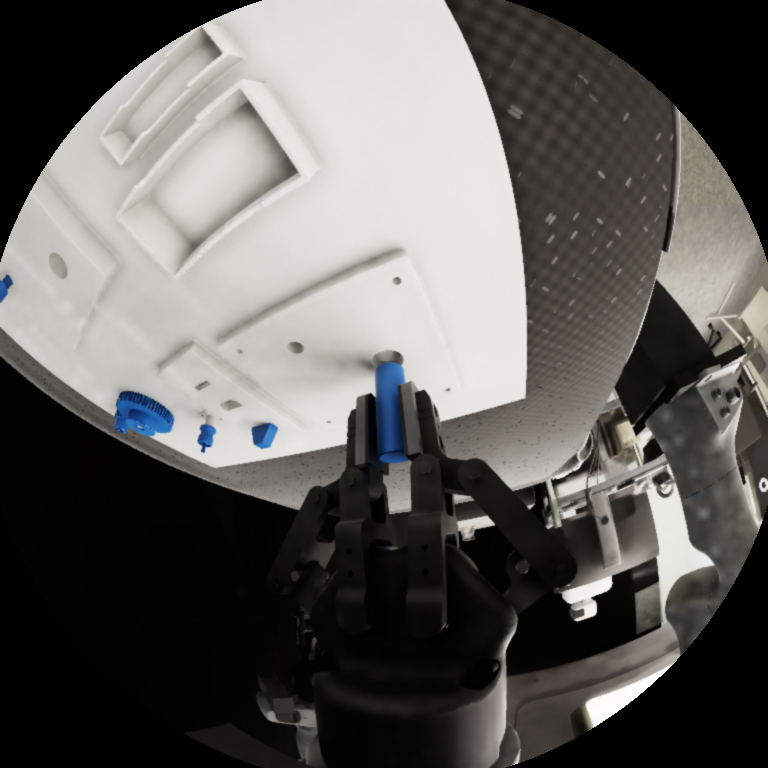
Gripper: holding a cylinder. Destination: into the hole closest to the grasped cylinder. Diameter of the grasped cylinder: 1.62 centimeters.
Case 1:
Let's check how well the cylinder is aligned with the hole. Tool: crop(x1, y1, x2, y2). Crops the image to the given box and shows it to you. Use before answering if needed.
crop(350, 330, 520, 500)
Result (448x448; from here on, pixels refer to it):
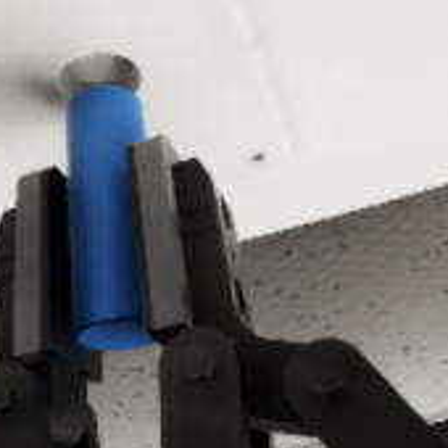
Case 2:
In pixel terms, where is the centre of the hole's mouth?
(99, 82)
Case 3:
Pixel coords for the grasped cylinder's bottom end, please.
(103, 108)
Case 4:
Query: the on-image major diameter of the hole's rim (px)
84
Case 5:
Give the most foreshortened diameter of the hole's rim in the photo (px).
53
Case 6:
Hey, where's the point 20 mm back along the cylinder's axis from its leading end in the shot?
(110, 192)
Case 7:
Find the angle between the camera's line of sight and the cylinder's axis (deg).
53
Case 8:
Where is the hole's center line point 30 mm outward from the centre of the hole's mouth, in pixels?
(109, 209)
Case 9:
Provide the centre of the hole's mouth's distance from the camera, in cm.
15.0 cm
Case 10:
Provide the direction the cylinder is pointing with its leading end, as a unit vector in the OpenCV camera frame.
[-0.05, -0.82, 0.57]
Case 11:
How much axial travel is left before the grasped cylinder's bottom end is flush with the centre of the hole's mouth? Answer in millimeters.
4 mm
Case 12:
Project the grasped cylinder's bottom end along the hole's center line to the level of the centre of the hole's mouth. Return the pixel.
(102, 93)
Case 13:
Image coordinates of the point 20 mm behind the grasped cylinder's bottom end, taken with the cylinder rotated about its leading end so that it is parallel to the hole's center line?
(110, 191)
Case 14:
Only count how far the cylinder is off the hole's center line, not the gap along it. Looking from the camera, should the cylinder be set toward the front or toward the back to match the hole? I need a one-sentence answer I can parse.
It should be set toward the front.
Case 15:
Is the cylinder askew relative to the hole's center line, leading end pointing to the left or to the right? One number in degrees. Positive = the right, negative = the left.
0
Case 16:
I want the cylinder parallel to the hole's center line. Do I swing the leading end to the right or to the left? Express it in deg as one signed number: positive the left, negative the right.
0
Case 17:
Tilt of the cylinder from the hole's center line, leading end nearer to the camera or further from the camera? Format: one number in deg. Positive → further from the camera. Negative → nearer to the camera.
0
